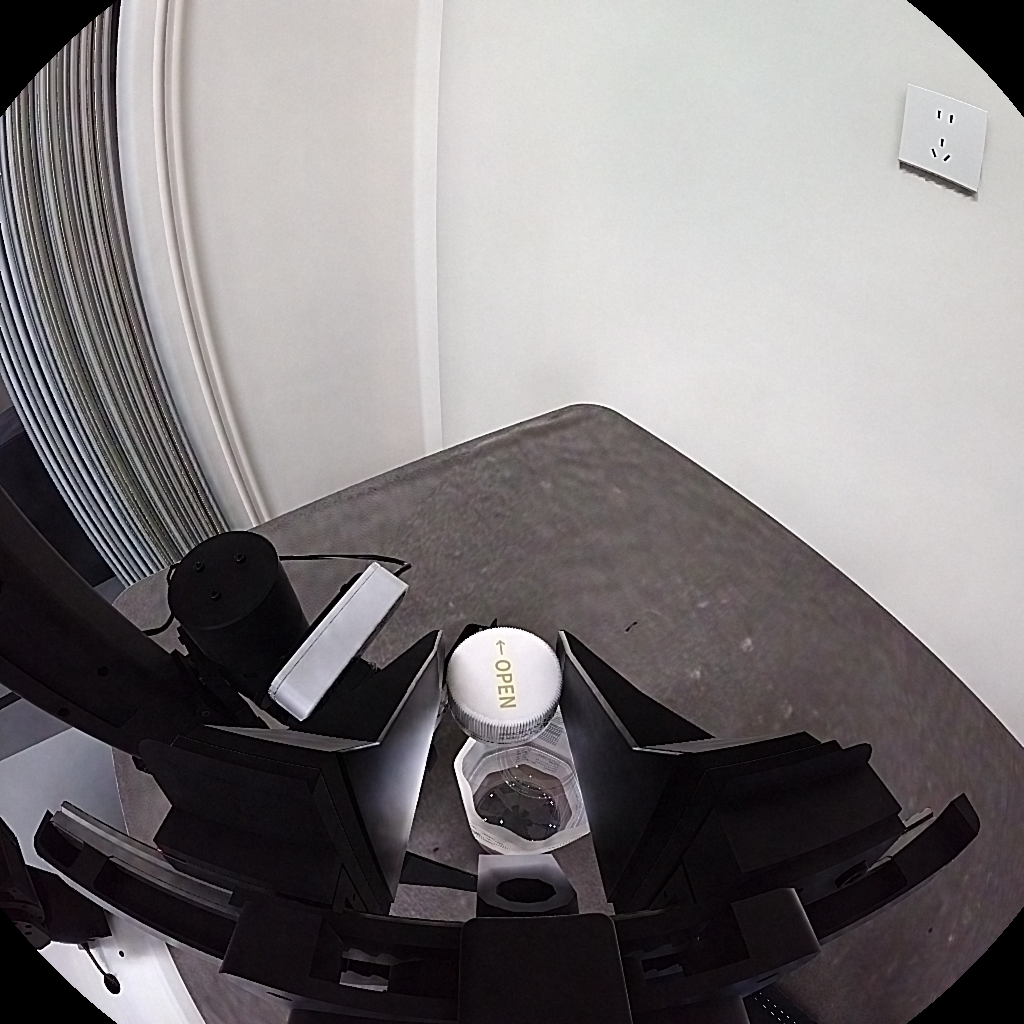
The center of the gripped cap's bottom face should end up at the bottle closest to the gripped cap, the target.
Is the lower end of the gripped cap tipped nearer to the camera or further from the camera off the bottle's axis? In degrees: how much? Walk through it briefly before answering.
If it were straight, the gripped cap would be seen about 23° from end-on
It's seen about 26° from end-on
Its top leans 26 - 23 = 3° further from the camera, so its lower end points nearer to the camera
So: Nearer, 3°
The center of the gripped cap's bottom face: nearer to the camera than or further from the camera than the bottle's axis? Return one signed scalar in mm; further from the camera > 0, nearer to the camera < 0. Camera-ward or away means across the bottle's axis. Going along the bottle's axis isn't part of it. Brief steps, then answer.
Lower end at [502, 698], bottle at [547, 742]
Gap along the axis ≈ 17.3 mm
Pushed straight on, it lands at [501, 719]
Its miss has a component of 15.6 px further from the camera
Scale that way ≈ 2.95 px/mm
Offset = 15.6 / 2.95 = 5.3 mm
So: 5.3
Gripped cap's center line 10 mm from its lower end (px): [504, 682]
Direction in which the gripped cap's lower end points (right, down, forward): [-0.06, 0.77, 0.64]
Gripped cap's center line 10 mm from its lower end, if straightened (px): [503, 683]
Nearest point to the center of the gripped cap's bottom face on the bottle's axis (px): [553, 724]
